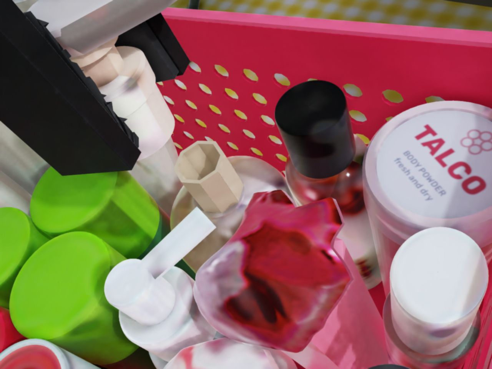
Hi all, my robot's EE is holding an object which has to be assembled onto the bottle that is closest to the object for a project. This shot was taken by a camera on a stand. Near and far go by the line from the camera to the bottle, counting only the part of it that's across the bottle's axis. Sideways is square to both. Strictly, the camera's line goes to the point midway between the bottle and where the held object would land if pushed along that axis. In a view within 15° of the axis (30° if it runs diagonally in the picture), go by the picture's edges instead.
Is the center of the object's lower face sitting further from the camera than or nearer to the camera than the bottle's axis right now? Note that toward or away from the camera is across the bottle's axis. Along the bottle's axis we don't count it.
Nearer

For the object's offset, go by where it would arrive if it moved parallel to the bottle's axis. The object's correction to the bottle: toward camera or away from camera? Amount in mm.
Away from camera, 1.0 mm.

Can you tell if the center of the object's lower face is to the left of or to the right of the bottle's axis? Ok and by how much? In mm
Left, 10.1 mm

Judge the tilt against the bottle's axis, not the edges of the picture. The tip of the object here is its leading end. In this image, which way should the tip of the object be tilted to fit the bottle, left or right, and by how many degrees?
Right, 3 degrees

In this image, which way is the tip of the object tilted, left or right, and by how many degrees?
Left, 3 degrees

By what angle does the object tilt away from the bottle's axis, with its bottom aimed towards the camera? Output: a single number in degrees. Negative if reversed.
4

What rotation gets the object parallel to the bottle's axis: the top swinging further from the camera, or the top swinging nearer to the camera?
Nearer

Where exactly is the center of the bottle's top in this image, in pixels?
(199, 161)

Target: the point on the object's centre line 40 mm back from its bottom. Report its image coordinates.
(69, 30)

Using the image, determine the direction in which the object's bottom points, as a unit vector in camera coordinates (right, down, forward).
[0.31, 0.60, 0.73]

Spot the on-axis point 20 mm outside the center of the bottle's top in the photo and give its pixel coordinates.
(174, 127)

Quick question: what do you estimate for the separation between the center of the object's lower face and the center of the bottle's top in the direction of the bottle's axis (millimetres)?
27.2 mm

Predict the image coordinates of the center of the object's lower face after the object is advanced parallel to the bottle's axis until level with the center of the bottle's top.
(178, 179)
